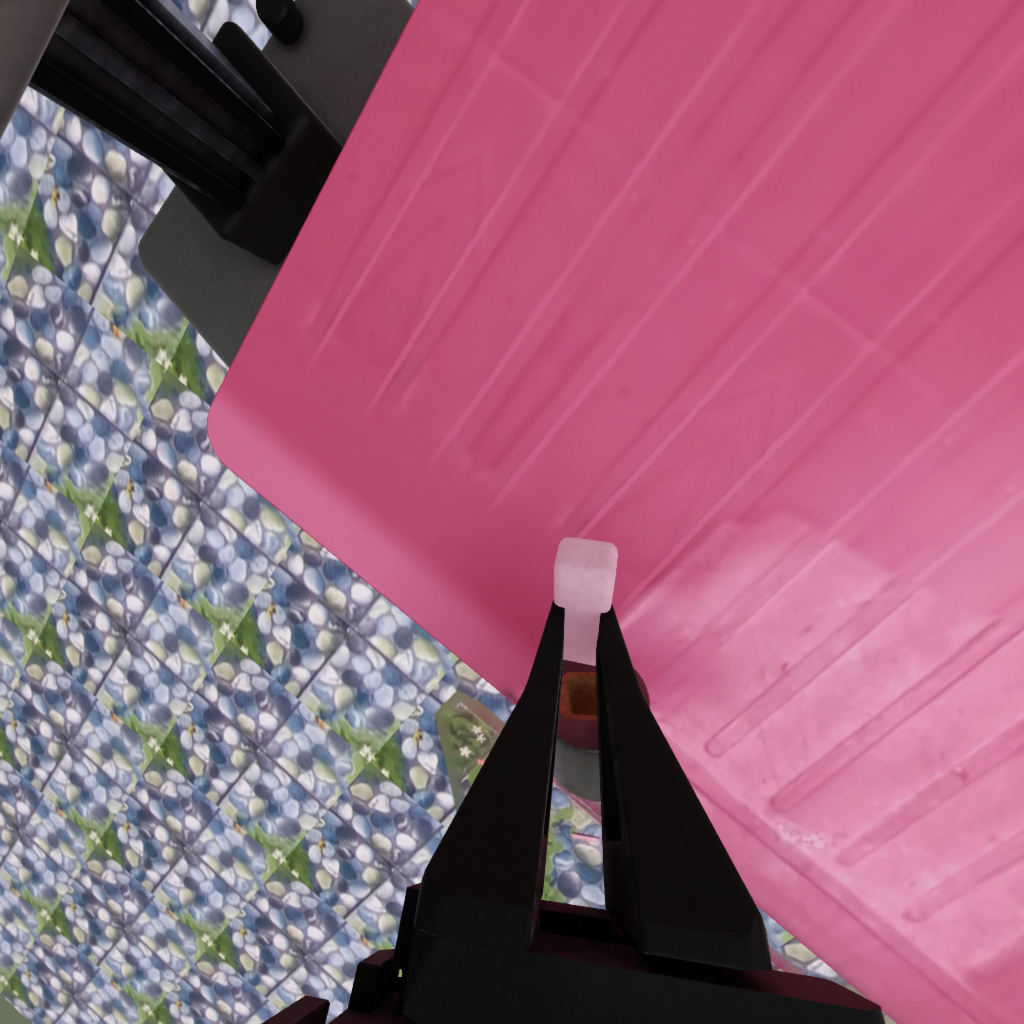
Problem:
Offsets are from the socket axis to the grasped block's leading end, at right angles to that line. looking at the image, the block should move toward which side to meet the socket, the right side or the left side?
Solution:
the right side
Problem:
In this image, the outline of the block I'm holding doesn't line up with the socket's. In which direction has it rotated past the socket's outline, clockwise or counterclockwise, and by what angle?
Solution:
Clockwise, 7°.
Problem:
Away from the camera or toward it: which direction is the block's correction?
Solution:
Toward the camera.
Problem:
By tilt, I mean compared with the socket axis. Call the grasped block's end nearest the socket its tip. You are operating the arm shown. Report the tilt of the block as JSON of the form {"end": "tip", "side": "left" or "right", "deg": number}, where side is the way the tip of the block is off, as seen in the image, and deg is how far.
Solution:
{"end": "tip", "side": "left", "deg": 5}
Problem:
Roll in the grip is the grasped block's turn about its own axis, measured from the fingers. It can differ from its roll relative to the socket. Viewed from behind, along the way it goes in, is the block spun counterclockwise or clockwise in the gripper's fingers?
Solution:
clockwise
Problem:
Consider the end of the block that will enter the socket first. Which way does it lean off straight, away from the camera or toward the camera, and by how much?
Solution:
Away from the camera, 9°
